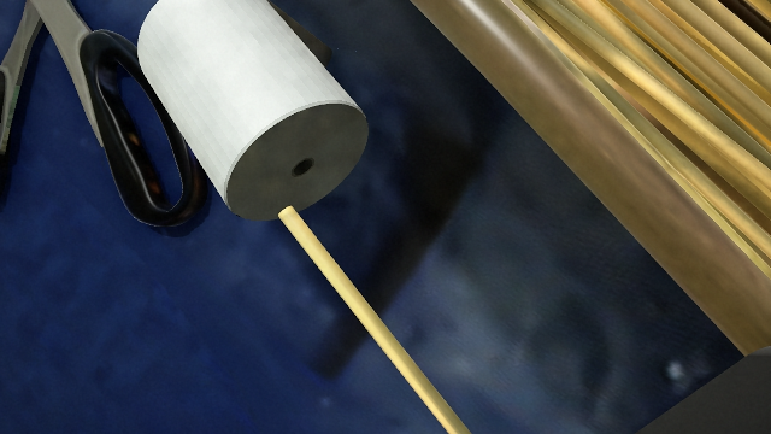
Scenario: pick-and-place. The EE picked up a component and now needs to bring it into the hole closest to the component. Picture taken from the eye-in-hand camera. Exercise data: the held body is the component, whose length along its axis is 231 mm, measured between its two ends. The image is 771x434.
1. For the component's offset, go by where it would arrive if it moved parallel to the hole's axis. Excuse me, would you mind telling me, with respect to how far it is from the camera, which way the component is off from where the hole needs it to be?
Too near the camera
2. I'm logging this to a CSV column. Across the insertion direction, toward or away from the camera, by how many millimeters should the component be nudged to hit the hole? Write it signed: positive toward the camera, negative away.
-2.9
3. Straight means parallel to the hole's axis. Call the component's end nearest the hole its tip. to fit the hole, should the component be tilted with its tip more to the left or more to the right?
right
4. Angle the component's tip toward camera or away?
away
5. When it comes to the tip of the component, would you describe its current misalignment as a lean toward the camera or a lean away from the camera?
Toward
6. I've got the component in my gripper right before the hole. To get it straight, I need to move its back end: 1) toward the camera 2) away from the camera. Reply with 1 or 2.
1
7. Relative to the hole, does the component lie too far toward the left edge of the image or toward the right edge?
It lies too far toward the left edge.
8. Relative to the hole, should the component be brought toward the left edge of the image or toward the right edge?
It should be brought toward the right edge.
